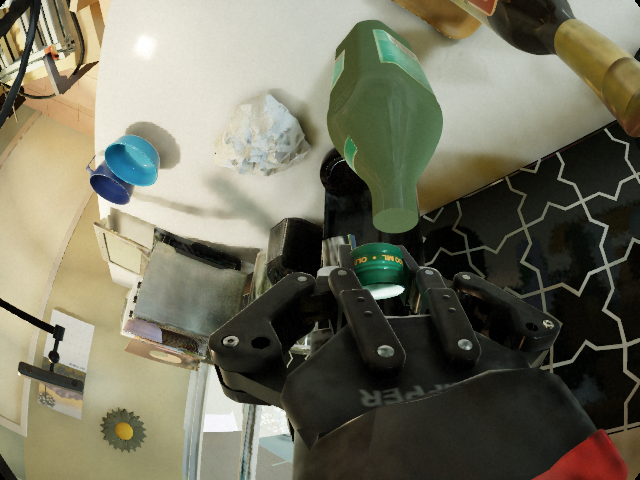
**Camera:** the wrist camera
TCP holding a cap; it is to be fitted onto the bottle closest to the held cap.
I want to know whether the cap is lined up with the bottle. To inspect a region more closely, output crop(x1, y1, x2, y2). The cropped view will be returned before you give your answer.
crop(270, 180, 420, 330)
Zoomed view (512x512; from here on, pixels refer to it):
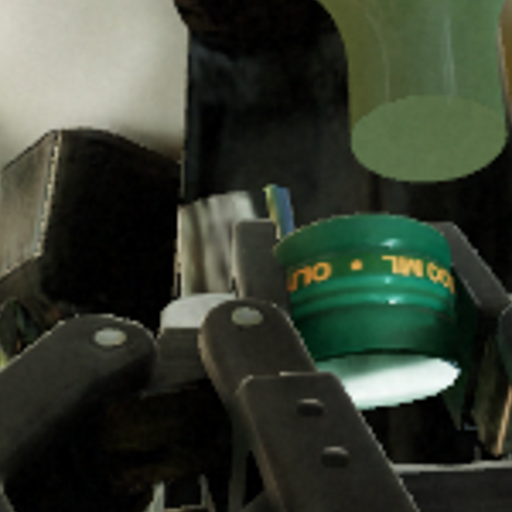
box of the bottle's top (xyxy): [349, 94, 506, 181]
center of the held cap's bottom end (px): x=358, y=252
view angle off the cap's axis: 65°
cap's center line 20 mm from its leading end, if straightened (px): x=358, y=363
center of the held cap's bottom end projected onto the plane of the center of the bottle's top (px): x=358, y=196
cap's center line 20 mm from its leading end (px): x=366, y=364

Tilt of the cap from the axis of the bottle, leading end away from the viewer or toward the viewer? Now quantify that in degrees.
toward, 2°

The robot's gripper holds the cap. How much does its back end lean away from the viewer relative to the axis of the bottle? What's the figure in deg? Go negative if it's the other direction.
2
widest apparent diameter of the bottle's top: 157 px
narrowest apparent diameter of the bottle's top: 86 px
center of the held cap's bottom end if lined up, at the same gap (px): x=432, y=201

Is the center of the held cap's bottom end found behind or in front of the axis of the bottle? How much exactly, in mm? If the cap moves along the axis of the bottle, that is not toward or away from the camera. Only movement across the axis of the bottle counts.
behind, 17 mm
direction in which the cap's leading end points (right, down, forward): [0.02, -0.88, 0.47]
